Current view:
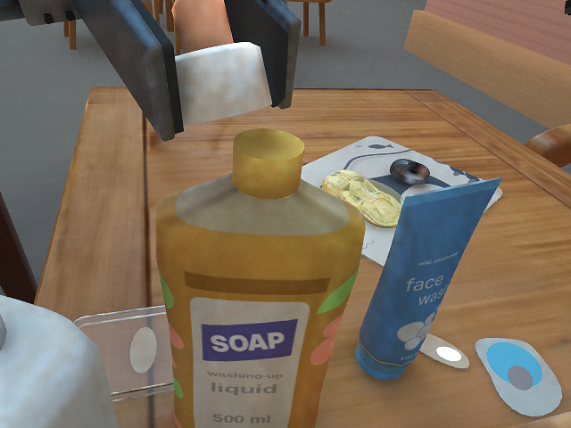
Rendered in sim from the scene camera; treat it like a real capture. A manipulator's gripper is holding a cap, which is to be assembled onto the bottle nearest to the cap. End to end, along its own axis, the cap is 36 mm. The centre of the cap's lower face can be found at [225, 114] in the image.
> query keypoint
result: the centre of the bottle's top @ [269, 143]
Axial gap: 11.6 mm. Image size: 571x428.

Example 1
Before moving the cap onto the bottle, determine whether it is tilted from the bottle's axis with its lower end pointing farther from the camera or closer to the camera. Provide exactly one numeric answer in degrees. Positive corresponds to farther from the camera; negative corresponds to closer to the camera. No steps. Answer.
-17
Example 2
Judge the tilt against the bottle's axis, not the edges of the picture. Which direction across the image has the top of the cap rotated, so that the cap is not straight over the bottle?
Left
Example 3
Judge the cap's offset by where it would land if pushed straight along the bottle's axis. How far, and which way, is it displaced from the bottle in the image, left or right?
15 mm left
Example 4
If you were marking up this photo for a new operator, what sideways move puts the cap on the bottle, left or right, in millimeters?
Right, 15 mm
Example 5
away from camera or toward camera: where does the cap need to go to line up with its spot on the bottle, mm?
away from camera, 5 mm
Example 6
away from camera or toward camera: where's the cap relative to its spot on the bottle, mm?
toward camera, 5 mm
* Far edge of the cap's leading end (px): [231, 109]
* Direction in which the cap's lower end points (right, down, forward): [0.21, 0.92, 0.32]
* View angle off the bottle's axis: 64°
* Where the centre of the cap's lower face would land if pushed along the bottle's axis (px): [224, 147]
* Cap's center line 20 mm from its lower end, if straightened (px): [226, 48]
